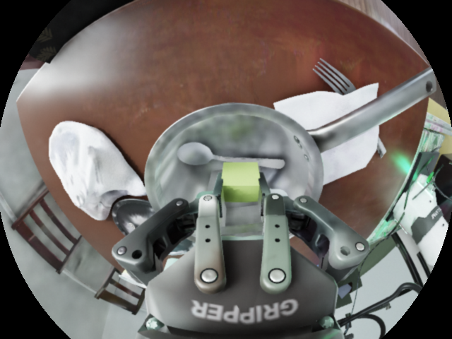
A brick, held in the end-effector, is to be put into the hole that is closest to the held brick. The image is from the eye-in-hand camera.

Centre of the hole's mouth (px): x=241, y=209
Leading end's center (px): x=240, y=192
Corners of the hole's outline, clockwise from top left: x=223, y=198, x=258, y=194, x=262, y=222, x=220, y=226
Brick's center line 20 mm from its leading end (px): x=240, y=176
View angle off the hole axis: 44°
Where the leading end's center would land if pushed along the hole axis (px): x=241, y=195
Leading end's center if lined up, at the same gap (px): x=240, y=206
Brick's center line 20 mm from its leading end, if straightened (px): x=237, y=175

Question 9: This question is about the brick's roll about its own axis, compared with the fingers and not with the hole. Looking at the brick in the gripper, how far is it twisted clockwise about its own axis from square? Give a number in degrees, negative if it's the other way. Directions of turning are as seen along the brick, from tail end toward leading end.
0

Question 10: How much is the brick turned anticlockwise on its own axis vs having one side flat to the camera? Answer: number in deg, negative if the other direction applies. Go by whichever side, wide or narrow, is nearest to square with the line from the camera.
1

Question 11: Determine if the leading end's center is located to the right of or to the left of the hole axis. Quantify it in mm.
Right, 2.7 mm

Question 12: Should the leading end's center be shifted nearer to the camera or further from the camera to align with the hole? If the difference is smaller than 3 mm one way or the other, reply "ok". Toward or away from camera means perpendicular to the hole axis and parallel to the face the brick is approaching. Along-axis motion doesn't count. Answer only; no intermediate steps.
Nearer

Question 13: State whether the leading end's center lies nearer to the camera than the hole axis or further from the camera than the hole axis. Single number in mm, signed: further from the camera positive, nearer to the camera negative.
18.2
